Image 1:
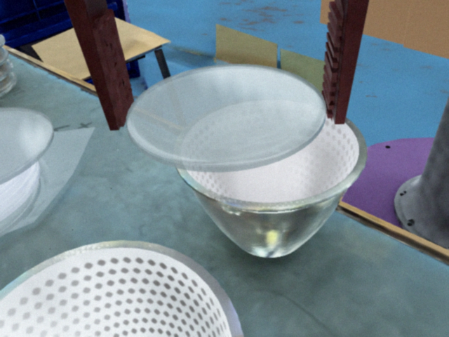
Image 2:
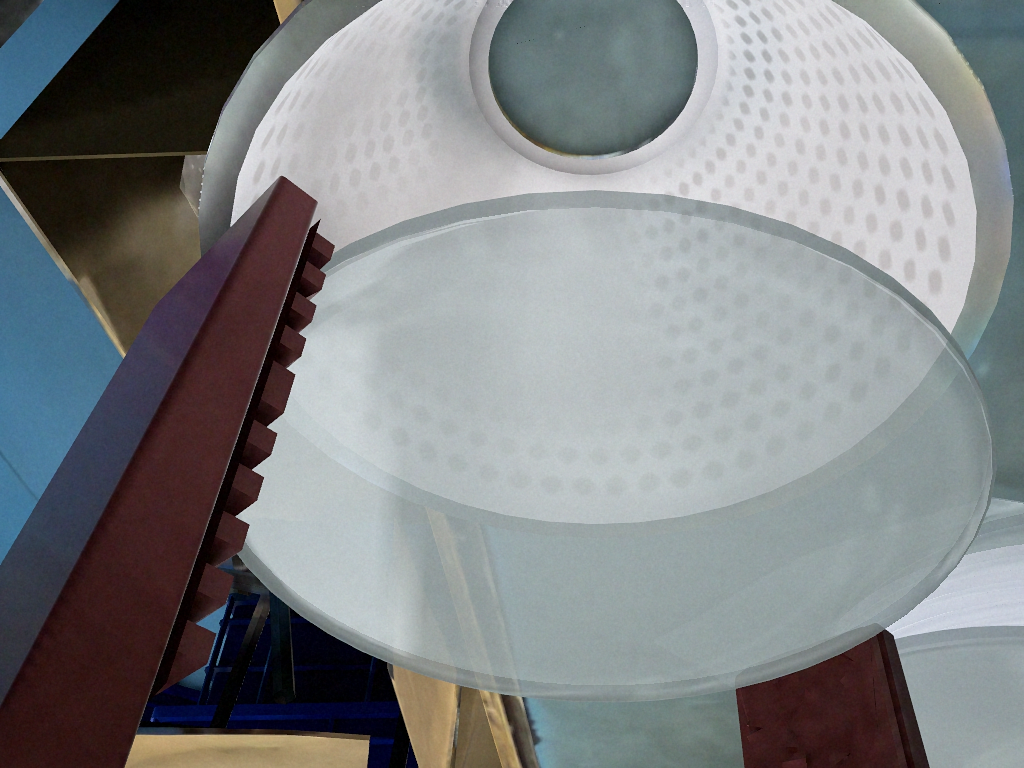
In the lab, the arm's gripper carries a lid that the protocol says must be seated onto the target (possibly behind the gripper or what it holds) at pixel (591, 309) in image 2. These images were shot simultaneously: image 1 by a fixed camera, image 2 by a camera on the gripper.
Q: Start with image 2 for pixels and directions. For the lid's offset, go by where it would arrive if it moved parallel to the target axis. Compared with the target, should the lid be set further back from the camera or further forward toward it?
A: Further forward

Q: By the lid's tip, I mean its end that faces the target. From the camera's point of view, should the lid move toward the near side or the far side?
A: Toward the near side.

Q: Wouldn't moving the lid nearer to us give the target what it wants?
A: Yes
